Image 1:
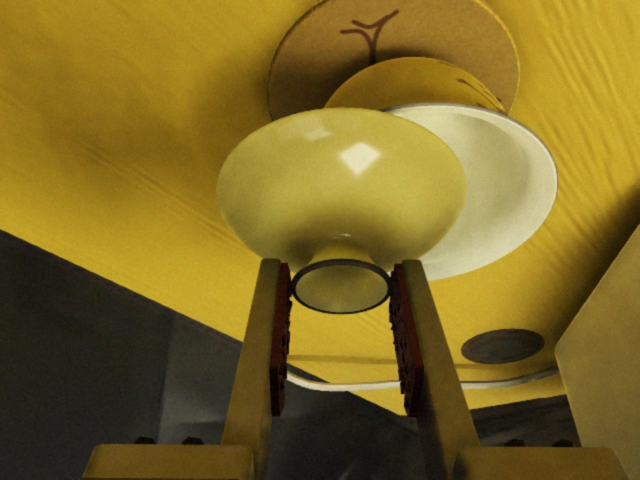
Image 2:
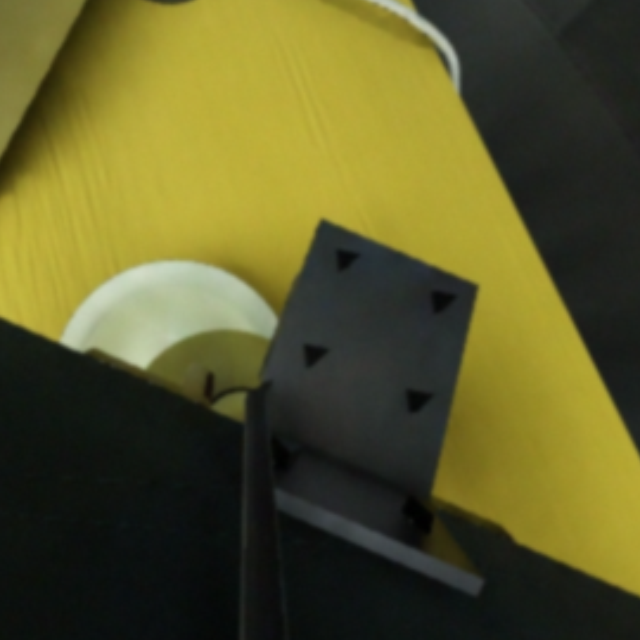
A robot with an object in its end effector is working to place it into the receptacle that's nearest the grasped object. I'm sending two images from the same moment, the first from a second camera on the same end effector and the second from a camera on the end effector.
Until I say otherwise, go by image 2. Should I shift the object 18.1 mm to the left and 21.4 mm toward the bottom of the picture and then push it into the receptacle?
Not yet. That move goes the wrong way. Shift the object 18.1 mm to the left and 21.4 mm toward the top of the picture. Then push it straight in.

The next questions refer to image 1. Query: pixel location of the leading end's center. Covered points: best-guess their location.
[340, 202]

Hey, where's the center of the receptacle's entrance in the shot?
[413, 211]

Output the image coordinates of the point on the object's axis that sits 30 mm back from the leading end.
[341, 287]

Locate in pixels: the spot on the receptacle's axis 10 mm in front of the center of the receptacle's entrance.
[416, 235]

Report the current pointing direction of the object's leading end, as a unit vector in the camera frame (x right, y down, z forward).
[0.01, -0.81, 0.59]

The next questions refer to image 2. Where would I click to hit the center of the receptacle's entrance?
[176, 375]

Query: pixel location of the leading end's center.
[228, 435]

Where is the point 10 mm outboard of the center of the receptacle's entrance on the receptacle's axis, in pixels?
[178, 372]

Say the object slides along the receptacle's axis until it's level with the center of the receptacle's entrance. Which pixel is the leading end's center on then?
[225, 436]

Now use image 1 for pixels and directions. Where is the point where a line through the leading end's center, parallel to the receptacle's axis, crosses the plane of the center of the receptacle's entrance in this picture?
[340, 184]

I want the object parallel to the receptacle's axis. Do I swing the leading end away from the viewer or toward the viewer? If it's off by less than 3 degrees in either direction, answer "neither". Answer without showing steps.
neither

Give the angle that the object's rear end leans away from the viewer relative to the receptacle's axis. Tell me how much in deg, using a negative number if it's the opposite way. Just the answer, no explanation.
0
